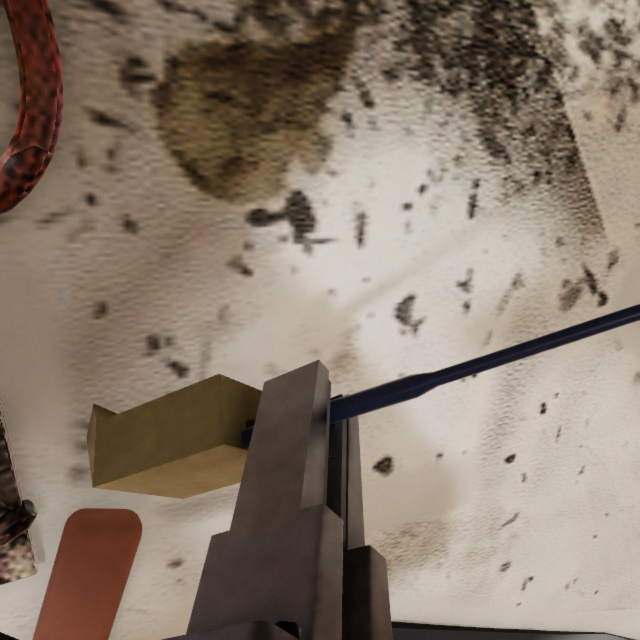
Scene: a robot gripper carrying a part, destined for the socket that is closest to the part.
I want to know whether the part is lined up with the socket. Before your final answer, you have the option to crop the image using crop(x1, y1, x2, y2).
crop(210, 390, 310, 490)
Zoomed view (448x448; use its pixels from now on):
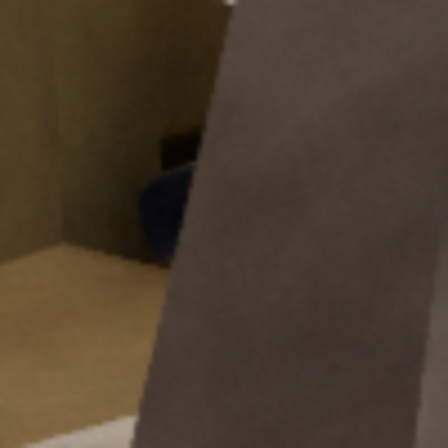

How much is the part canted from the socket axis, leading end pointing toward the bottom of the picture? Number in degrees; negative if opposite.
0

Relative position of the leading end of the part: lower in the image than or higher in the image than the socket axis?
lower

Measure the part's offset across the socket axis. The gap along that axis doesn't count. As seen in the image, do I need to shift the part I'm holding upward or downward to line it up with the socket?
upward

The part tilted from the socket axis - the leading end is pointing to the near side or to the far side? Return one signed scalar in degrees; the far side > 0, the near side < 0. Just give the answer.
0

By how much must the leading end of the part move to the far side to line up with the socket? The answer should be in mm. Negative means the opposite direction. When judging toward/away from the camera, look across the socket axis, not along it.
+4.9
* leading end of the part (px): (167, 220)
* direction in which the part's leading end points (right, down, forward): [-0.84, 0.34, 0.42]

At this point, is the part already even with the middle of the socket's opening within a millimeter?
yes
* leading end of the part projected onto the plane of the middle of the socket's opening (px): (157, 223)
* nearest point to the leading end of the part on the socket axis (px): (202, 166)
